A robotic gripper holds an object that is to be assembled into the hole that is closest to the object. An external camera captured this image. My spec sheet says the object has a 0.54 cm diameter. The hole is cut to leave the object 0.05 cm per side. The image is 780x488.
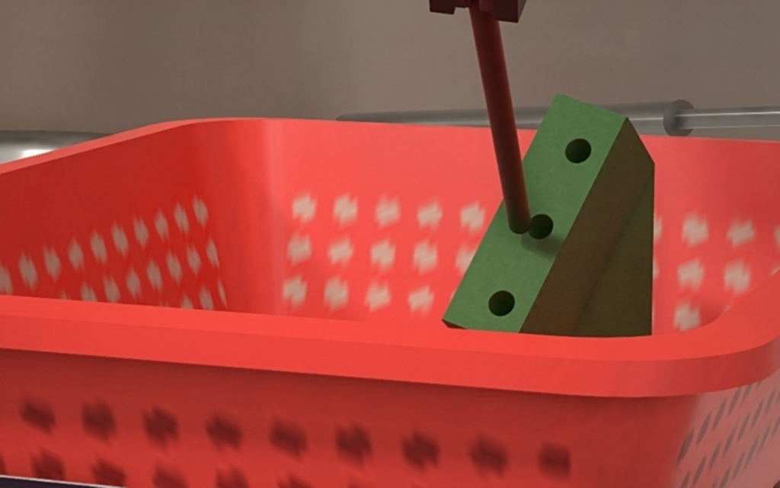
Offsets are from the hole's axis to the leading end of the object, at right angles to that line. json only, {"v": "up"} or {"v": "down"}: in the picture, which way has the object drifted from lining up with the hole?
{"v": "down"}
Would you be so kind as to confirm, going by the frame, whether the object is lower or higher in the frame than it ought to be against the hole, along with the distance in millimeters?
Lower, 1.3 mm
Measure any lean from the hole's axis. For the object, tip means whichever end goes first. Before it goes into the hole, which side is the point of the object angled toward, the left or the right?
It's angled toward the left.
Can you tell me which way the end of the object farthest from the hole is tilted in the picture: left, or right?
Right
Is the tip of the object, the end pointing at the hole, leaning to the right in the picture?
No
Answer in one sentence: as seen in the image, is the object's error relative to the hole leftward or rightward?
Its error is leftward.
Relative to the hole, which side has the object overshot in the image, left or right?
Left
